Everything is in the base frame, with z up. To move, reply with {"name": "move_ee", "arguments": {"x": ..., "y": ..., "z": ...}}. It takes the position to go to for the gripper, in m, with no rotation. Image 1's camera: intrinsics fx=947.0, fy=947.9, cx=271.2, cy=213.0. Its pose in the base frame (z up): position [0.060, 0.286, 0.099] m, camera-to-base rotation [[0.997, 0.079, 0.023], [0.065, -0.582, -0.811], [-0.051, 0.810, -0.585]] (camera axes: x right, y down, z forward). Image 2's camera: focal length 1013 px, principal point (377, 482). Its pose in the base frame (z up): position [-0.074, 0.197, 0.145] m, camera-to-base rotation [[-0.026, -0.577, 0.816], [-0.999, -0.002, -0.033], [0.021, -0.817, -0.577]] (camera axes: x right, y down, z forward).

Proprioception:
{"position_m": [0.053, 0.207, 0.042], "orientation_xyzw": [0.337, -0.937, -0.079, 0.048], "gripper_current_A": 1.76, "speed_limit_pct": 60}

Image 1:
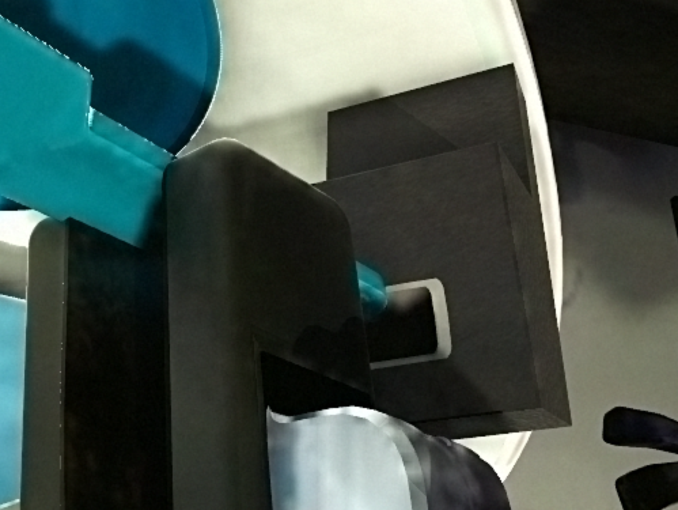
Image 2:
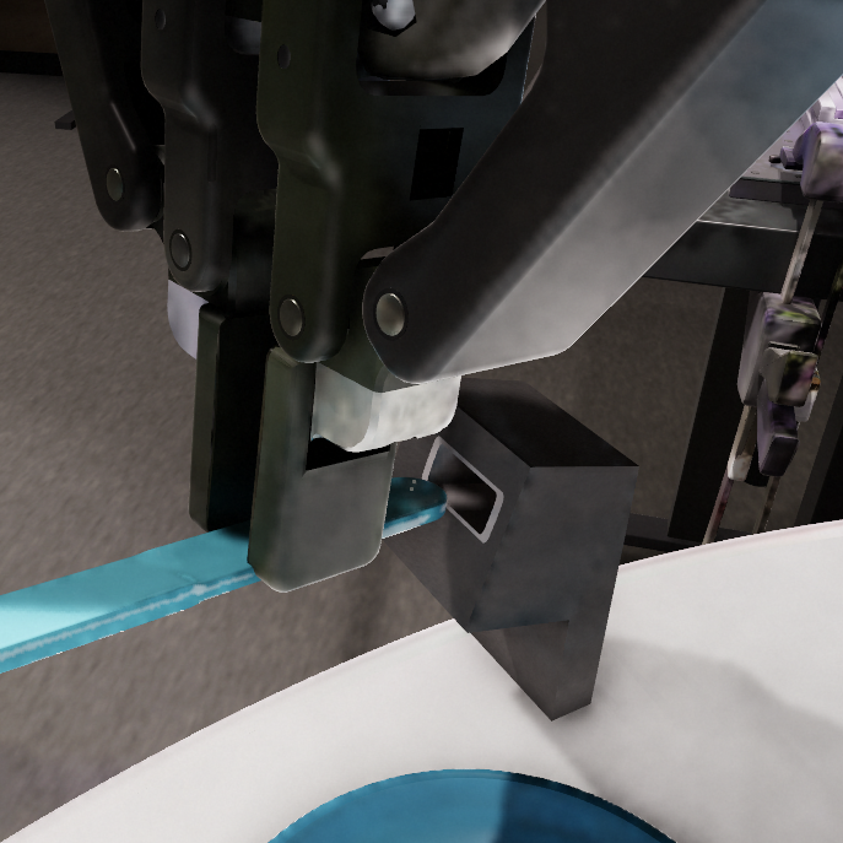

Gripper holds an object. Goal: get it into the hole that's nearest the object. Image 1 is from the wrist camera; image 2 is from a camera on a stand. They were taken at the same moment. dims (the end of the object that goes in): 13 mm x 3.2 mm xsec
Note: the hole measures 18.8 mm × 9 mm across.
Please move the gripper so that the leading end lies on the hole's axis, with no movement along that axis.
{"name": "move_ee", "arguments": {"x": 0.052, "y": 0.206, "z": 0.043}}
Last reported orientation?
[0.337, -0.937, -0.079, 0.048]
